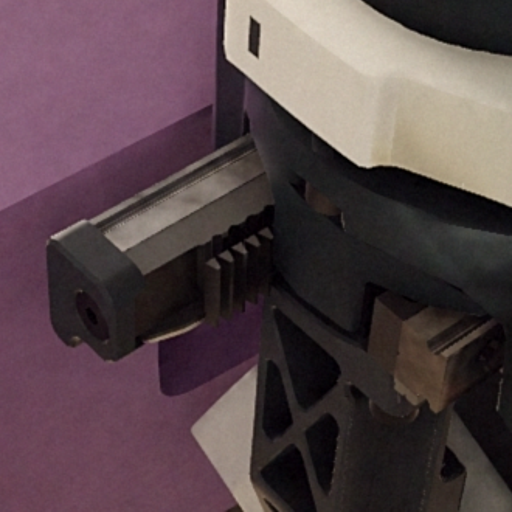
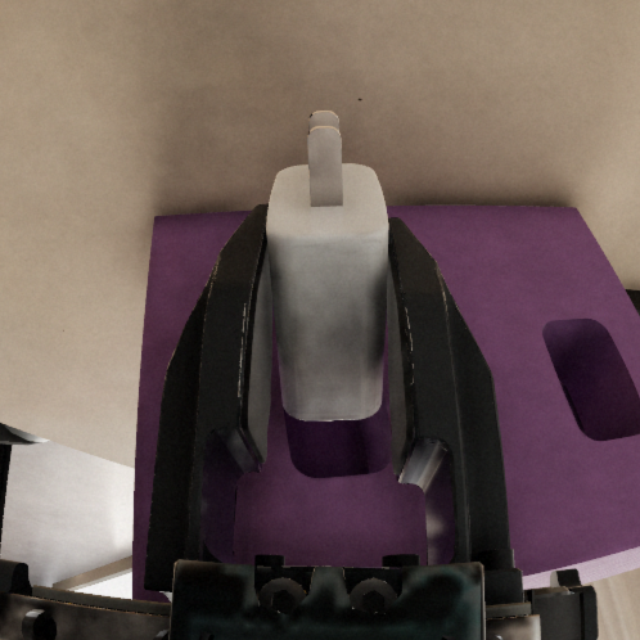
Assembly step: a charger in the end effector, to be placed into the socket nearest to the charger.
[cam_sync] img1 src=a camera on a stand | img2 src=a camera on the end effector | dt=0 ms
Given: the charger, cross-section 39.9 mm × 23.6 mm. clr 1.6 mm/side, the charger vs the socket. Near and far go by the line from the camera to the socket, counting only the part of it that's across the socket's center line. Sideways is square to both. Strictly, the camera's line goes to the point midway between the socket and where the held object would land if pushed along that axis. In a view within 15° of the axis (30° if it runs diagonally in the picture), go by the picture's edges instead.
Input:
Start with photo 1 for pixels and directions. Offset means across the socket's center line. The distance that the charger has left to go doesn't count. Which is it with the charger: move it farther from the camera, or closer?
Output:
Move it closer to the camera, 4.1 mm.

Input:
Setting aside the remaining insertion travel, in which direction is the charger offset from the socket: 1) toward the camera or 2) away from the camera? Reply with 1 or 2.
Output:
2

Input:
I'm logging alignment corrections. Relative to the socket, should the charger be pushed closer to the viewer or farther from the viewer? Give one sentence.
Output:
It should be pushed closer to the viewer.

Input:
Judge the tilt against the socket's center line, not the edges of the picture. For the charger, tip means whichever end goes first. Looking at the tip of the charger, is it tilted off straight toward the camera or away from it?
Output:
Toward

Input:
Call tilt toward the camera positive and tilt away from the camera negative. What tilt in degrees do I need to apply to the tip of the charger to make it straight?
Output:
-17°

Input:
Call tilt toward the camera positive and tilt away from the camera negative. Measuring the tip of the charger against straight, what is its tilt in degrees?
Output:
+17°
